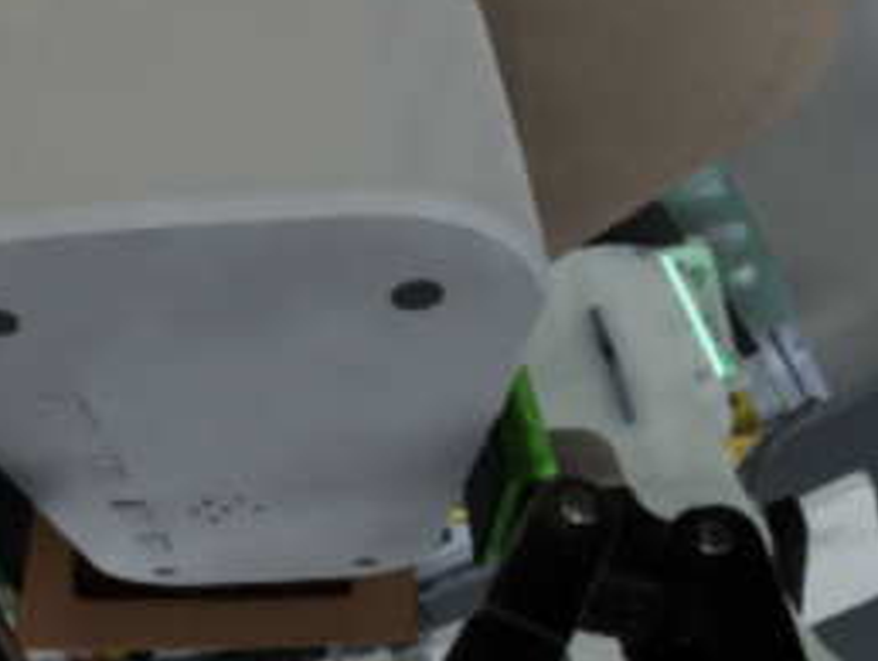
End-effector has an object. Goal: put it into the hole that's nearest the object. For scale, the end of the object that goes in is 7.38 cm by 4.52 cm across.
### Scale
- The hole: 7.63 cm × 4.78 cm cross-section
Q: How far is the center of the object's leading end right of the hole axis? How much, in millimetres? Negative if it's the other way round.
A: 7.4
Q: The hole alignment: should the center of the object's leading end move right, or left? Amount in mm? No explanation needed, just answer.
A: left, 7.4 mm
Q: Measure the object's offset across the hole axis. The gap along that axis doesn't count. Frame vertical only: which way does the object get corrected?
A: Toward the bottom
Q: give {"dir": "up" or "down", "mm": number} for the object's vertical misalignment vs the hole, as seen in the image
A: {"dir": "up", "mm": 1.5}
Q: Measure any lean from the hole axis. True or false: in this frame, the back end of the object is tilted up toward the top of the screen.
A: True
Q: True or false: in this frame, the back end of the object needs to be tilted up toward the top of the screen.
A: False
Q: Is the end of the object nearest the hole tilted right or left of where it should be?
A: right
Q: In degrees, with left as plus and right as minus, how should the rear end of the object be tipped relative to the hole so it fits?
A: -18.0°
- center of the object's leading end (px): (265, 492)
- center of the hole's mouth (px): (216, 509)
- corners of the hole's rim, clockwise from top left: (74, 417), (347, 427), (354, 596), (72, 599)
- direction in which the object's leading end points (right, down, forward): [0.01, 0.41, 0.91]
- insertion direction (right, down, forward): [-0.30, 0.23, 0.92]
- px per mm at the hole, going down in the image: 3.7
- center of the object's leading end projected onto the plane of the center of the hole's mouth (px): (243, 505)
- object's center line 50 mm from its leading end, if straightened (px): (332, 452)
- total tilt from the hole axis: 20.9°
